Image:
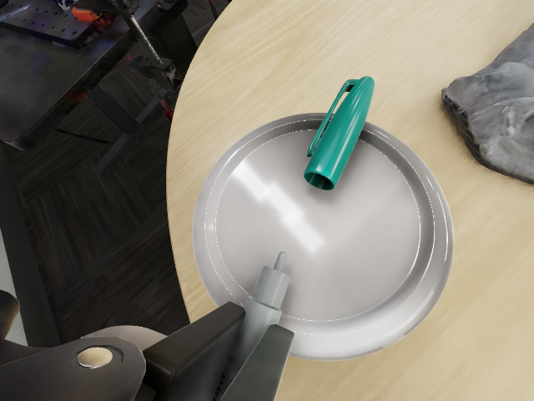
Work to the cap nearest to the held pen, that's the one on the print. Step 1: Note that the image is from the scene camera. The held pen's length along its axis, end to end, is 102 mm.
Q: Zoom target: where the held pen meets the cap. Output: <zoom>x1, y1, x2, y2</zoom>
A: <zoom>180, 70, 420, 310</zoom>
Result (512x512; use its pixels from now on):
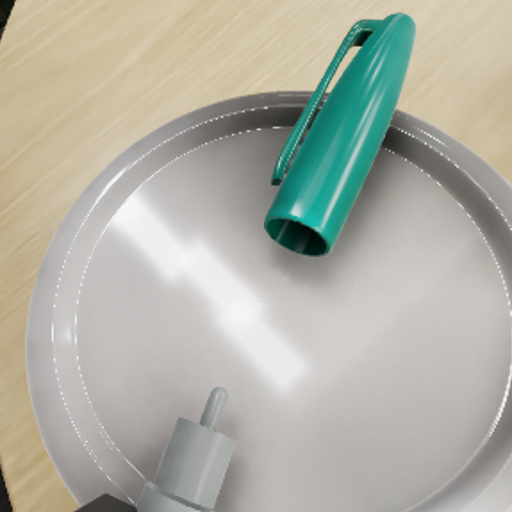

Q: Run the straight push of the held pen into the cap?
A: No. Swing the held pen's tail end 6° left, pivoting on its leading end. Then slide it straight in.
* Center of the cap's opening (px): (296, 237)
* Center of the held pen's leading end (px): (222, 387)
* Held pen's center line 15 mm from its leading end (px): (186, 485)
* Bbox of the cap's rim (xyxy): [266, 218, 326, 254]
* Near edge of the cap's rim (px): (302, 223)
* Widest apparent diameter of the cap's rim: 65 px
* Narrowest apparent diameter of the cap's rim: 28 px
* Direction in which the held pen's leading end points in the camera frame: [0.37, -0.88, 0.31]

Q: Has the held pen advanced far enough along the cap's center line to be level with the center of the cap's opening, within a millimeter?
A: No
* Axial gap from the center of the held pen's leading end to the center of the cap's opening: 28 mm
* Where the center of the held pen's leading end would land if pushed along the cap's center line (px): (295, 236)
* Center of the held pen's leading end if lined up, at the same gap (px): (223, 387)
